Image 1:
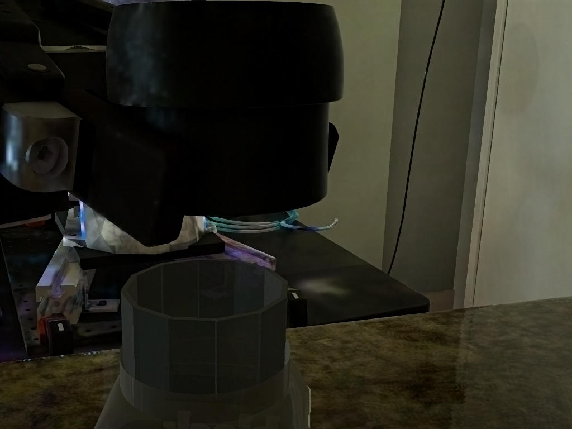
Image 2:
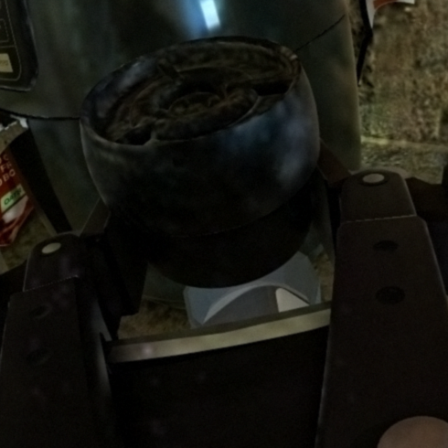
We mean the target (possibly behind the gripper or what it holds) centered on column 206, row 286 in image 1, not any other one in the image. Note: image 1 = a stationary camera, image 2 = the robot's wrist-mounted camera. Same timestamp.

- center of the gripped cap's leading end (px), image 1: (228, 194)
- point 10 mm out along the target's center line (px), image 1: (206, 247)
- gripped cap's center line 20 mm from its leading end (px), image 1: (226, 108)
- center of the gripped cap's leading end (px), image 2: (225, 220)
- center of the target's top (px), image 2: (250, 287)
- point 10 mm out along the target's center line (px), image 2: (245, 264)
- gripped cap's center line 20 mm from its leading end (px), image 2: (209, 161)
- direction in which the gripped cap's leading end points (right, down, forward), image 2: [0.16, 0.78, 0.61]
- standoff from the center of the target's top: 24 mm
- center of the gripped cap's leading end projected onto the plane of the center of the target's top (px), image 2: (239, 277)
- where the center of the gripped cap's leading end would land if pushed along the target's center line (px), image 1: (228, 287)

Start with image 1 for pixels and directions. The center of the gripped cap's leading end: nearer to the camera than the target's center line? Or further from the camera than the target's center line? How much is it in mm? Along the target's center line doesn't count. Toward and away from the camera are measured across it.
1 mm nearer

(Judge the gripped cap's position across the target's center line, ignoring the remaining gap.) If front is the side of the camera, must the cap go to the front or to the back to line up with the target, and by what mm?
To the back, 1 mm.

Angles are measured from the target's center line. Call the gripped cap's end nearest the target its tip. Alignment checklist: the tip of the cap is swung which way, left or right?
right

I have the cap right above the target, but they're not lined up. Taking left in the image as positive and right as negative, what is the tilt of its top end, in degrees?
2°

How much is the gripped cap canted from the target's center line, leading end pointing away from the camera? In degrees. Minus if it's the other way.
-3

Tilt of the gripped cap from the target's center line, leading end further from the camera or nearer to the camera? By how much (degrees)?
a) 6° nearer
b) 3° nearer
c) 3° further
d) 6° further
b
